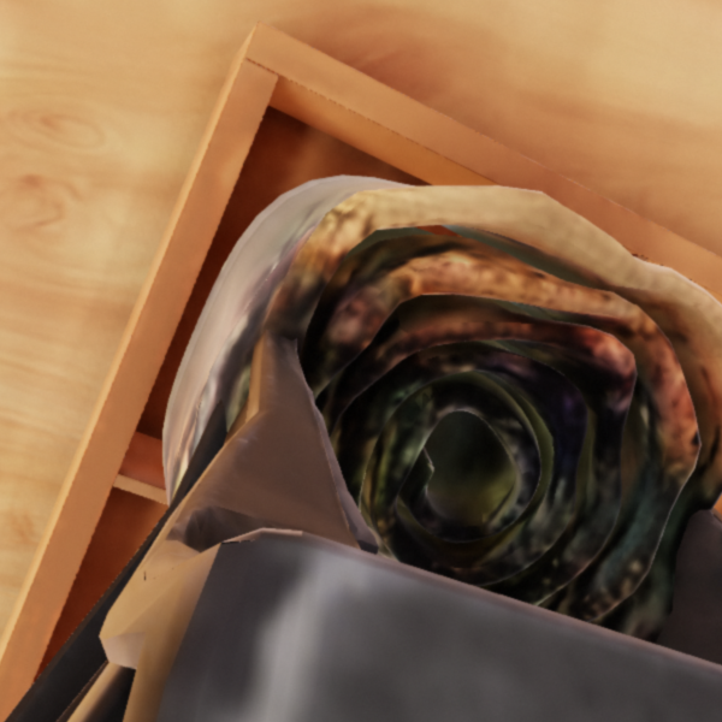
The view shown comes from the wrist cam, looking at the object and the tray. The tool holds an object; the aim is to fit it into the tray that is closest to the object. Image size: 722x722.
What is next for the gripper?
Tilt the object's back end 4 deg toward the top of the picture, pivoting on its leading end. Shift the object 1.7 mm to the right and 7.6 mm toward the top of the picture. Then push it straight in.
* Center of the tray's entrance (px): (389, 359)
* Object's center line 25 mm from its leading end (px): (418, 436)
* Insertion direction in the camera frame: [-0.25, -0.21, 0.94]
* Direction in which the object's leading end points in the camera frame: [-0.26, -0.27, 0.93]
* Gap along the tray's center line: 4.3 mm
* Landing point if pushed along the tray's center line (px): (380, 397)
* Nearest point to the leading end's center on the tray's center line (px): (394, 362)
